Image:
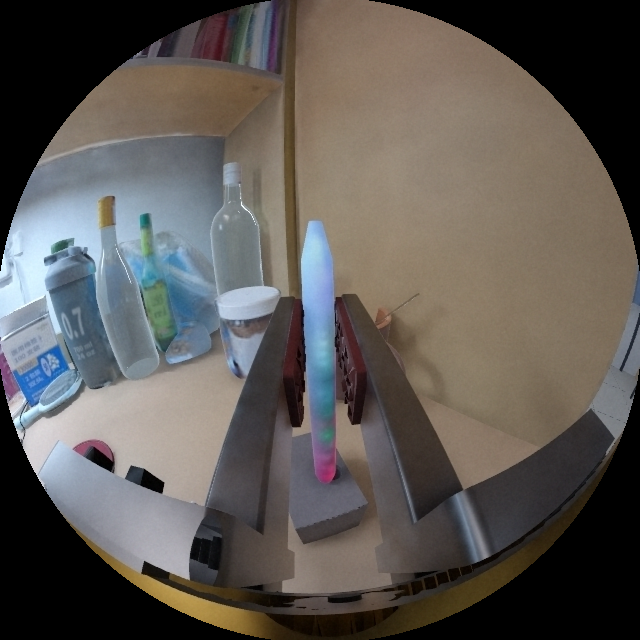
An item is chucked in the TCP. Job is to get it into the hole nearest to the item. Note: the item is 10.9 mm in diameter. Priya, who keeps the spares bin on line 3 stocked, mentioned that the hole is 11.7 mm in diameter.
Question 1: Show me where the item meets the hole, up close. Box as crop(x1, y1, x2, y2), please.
crop(270, 420, 370, 520)
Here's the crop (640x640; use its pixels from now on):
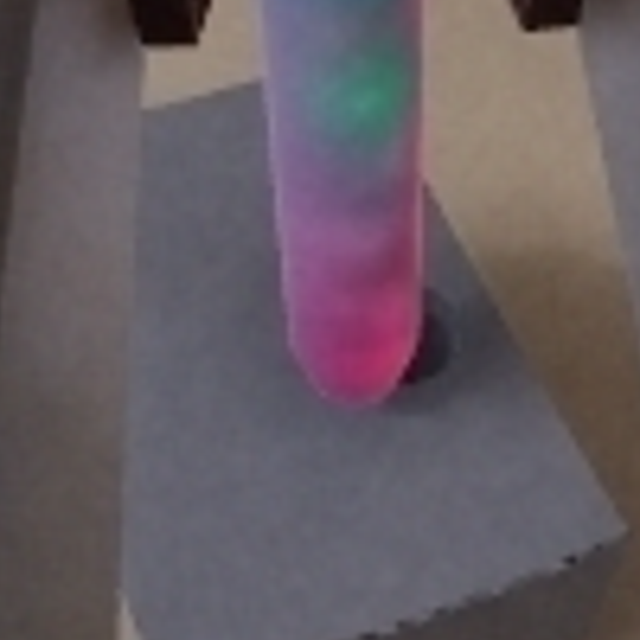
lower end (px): [355, 369]
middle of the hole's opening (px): [396, 332]
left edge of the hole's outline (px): [331, 332]
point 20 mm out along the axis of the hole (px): [399, 222]
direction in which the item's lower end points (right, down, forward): [0.04, 0.95, 0.30]
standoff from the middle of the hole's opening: 2.7 mm
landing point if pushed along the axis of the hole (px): [355, 381]
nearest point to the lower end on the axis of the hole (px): [397, 319]
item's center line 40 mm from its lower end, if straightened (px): [351, 115]
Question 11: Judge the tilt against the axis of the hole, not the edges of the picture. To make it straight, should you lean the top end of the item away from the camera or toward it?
toward
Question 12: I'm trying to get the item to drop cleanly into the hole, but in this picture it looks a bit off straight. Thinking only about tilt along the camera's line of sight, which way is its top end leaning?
Away from the camera
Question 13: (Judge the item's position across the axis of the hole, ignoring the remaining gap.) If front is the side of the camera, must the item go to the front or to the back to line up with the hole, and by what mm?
To the back, 5.4 mm.
